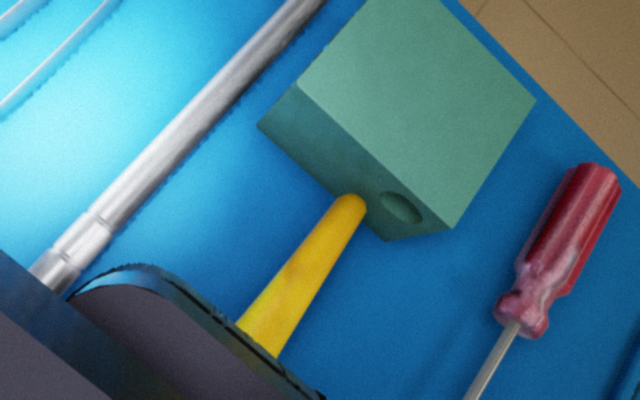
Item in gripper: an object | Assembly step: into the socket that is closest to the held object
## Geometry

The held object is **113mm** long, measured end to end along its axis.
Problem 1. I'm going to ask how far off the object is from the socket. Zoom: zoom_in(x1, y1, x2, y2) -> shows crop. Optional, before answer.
zoom_in(270, 160, 450, 340)
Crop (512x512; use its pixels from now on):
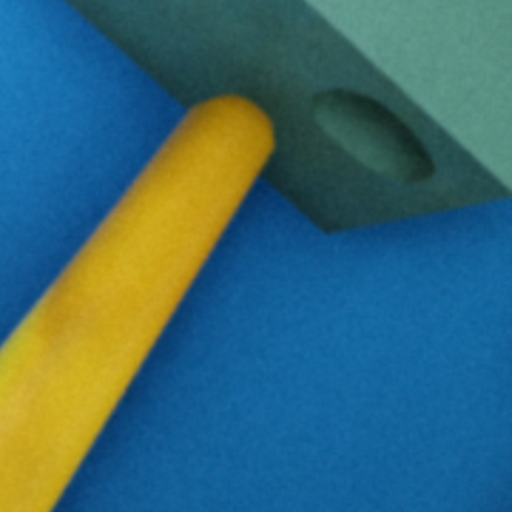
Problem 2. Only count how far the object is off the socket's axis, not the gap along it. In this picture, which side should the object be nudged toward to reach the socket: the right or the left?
It should be nudged toward the right.
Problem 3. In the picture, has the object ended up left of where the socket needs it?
Yes
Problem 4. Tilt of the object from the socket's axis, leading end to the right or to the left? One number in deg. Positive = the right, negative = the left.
0
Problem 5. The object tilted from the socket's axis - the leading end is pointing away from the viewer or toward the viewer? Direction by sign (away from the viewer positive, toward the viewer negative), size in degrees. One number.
1
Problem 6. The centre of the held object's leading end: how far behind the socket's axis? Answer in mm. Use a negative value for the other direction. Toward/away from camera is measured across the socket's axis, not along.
8.7
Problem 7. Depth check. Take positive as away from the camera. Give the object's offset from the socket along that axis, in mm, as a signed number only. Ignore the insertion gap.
+8.7
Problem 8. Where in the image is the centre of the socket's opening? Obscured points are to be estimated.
[371, 135]
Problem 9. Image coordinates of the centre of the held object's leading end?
[245, 114]
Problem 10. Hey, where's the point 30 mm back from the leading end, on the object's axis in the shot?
[26, 406]
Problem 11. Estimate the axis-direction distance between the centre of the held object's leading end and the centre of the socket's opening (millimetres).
1.1 mm
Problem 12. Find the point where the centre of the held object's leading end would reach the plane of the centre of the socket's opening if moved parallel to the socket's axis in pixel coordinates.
[252, 104]
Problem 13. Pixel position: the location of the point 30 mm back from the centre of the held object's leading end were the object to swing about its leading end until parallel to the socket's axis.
[25, 407]
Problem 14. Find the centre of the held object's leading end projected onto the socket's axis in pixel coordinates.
[363, 145]
